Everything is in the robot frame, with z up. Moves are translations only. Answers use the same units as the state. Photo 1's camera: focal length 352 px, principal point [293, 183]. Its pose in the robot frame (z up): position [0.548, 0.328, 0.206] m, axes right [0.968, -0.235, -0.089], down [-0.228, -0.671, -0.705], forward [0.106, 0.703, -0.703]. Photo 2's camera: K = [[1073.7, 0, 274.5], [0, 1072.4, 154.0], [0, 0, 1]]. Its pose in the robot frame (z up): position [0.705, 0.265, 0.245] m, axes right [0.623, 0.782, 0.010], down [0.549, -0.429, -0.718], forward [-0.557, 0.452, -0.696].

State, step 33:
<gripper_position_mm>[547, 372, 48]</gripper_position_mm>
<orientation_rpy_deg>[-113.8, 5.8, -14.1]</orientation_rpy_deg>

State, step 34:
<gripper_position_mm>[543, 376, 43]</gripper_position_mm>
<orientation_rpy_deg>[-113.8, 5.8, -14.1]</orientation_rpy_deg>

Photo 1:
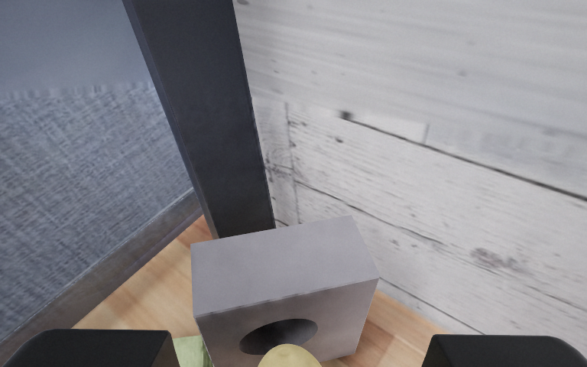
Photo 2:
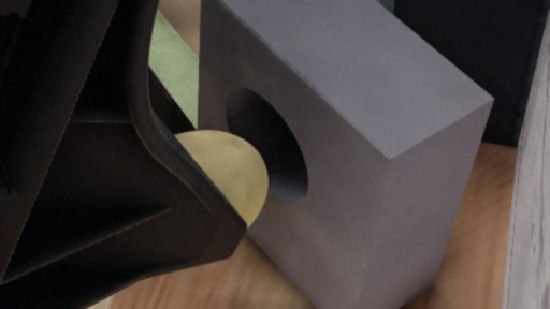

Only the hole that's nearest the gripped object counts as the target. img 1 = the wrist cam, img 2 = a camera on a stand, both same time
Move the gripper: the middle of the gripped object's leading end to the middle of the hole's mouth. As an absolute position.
[543, 378, 47]
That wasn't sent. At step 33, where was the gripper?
[547, 372, 48]
